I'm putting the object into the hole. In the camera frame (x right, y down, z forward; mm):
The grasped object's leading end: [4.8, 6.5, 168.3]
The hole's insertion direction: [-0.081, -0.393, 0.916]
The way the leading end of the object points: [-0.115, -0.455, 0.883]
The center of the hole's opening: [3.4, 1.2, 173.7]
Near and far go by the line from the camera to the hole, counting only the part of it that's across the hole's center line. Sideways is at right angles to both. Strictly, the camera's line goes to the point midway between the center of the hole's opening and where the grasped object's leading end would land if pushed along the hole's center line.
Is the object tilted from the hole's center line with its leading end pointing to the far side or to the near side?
near side
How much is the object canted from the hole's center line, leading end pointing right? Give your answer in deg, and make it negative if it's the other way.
-1
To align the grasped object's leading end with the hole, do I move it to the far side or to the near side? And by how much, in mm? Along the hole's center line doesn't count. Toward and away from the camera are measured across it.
near side, 3 mm
